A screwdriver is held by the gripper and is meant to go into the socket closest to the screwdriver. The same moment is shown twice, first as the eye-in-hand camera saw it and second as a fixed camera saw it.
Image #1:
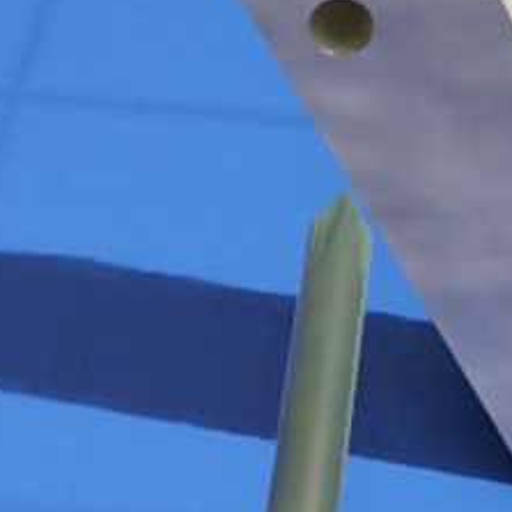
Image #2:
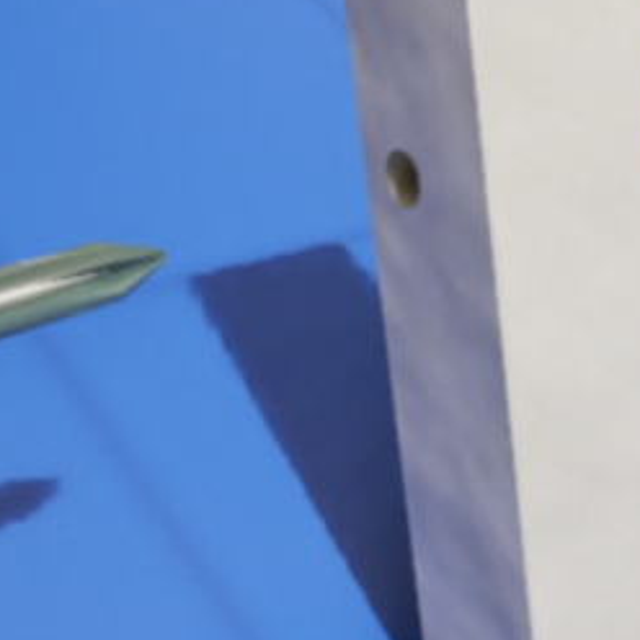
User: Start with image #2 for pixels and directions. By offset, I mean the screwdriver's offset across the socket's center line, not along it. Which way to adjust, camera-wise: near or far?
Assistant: Far.
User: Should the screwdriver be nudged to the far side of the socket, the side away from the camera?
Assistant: Yes
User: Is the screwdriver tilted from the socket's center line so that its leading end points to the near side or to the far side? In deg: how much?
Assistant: 4 degrees to the near side
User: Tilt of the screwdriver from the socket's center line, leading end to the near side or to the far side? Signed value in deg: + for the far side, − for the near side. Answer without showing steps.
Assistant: -4
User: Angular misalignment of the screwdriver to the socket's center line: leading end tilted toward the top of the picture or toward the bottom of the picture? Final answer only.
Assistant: up
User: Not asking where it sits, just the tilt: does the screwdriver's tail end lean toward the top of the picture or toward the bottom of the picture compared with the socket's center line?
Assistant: down
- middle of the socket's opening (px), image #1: x=340, y=27
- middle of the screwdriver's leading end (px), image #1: x=345, y=196
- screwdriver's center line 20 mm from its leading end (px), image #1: x=324, y=352
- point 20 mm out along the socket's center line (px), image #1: x=321, y=137
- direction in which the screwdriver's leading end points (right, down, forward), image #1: [0.16, -0.82, 0.55]
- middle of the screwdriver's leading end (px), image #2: x=163, y=254
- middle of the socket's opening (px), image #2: x=402, y=179
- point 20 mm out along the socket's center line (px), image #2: x=230, y=213
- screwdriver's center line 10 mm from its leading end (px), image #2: x=51, y=288
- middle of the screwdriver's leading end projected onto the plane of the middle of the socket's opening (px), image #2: x=415, y=201
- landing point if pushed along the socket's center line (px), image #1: x=369, y=36
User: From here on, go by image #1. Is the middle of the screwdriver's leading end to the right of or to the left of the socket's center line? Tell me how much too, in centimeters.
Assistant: 0.3 cm right
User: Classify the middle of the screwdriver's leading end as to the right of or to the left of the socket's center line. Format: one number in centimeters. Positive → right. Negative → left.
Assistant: 0.3
